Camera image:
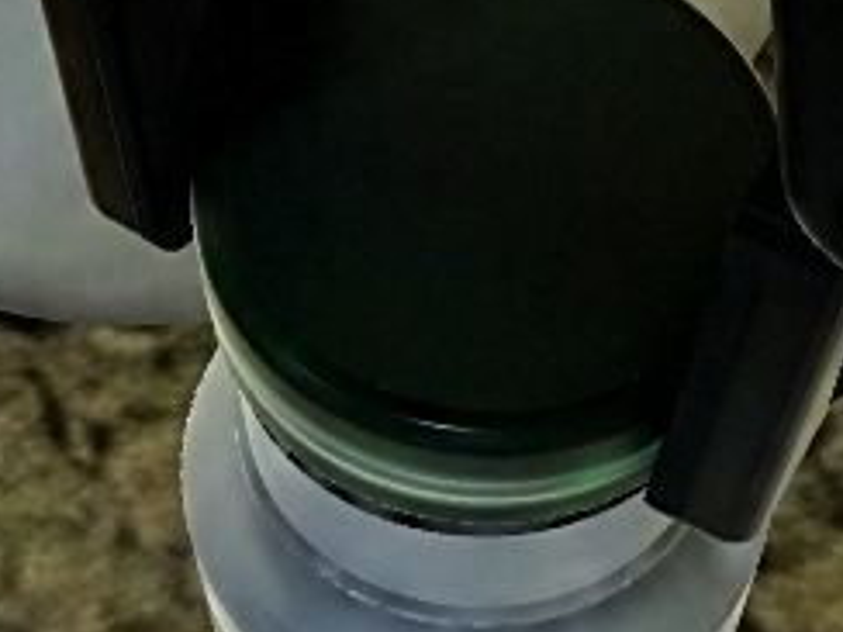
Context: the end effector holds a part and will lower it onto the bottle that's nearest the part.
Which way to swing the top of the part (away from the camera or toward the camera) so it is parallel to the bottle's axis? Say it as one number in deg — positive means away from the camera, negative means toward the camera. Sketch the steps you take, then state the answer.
If it were straight, the part would be seen about 35° from end-on
It's seen about 29° from end-on
Its top leans 35 - 29 = 6° toward the camera, so its bottom points away from the camera
=> 6
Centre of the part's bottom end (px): [483, 268]
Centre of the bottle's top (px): [480, 311]
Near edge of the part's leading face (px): [473, 526]
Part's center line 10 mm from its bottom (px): [489, 196]
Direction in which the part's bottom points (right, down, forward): [0.02, 0.44, 0.90]
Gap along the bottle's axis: 6.0 mm
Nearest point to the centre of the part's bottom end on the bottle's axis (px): [481, 265]
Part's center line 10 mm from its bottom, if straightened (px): [486, 183]
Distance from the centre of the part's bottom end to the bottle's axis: 0.3 mm
